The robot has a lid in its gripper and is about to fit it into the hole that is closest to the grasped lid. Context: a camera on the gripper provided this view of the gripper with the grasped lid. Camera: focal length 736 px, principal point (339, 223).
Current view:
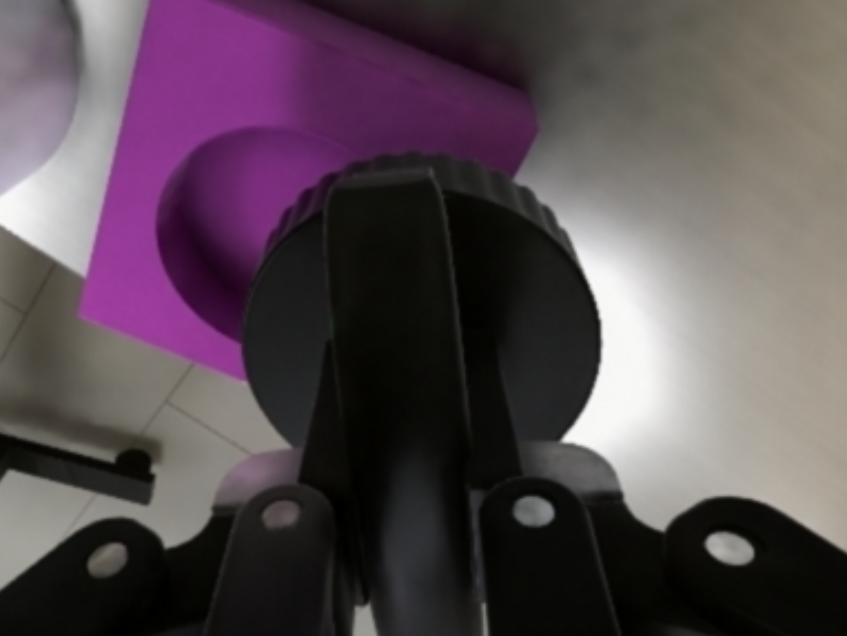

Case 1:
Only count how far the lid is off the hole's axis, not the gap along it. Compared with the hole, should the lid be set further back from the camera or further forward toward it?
Further back

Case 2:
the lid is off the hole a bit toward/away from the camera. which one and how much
toward, 18.1 mm

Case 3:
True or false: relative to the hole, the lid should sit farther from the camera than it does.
True

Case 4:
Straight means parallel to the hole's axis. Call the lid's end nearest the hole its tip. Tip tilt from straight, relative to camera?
3.9° away from the camera.

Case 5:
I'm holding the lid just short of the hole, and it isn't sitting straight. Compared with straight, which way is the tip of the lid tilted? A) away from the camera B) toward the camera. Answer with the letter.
A

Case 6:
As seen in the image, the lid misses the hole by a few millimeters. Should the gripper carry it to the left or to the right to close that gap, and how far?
To the left, 34.8 mm

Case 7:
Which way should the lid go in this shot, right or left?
It should go left.

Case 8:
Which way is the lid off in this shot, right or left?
It's off to the right.

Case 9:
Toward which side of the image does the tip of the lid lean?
Left

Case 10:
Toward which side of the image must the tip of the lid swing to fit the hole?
Right

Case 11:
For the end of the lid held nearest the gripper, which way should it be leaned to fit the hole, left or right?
left
